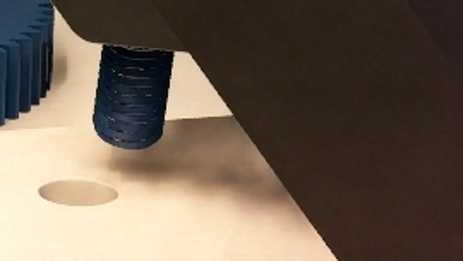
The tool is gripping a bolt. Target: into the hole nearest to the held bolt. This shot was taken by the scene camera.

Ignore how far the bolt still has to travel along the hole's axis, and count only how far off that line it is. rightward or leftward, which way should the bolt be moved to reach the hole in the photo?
leftward

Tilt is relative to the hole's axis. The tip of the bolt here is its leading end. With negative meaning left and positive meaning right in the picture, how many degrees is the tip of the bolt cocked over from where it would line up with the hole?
-4.5°

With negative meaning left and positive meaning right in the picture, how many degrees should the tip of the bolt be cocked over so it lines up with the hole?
4.5°

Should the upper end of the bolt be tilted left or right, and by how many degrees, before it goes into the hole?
Left, 4.5 degrees

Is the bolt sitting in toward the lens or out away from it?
out

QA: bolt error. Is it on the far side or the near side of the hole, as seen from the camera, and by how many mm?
Far side, 6 mm

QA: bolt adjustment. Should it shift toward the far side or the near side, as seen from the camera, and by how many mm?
Near side, 6 mm

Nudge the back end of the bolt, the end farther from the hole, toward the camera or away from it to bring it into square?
Away from it

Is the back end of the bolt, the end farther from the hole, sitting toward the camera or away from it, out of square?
Toward the camera

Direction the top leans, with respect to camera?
Toward the camera.
